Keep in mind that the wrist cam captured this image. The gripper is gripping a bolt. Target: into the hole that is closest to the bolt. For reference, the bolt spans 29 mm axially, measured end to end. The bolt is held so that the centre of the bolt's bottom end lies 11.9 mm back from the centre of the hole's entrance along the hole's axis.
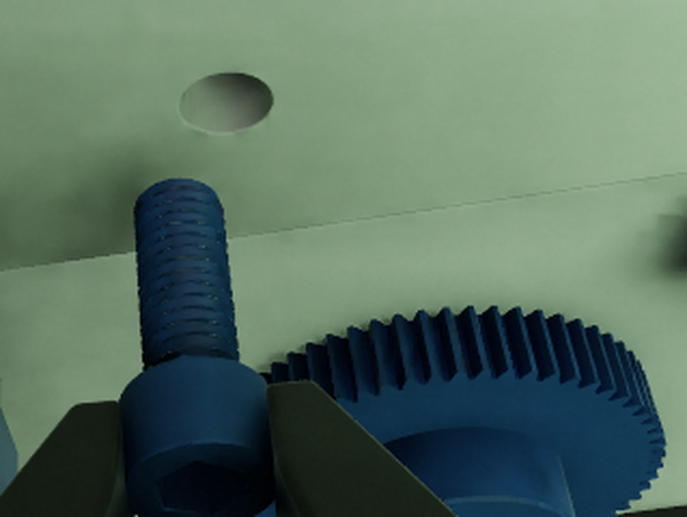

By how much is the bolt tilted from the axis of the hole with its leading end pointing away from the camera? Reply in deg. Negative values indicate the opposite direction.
5
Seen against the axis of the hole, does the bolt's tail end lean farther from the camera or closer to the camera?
closer
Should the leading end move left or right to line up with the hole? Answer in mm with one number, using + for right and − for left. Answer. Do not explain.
5.5
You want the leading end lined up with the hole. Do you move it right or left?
right
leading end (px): (178, 207)
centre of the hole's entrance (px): (225, 104)
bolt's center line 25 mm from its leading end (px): (200, 449)
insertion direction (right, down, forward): [-0.08, -0.70, 0.71]
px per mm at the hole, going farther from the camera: 6.6
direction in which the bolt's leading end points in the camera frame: [-0.08, -0.64, 0.76]
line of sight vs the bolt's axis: 49 degrees
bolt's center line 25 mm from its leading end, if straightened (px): (200, 462)
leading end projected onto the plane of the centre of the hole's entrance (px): (169, 108)
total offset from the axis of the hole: 5.5 mm
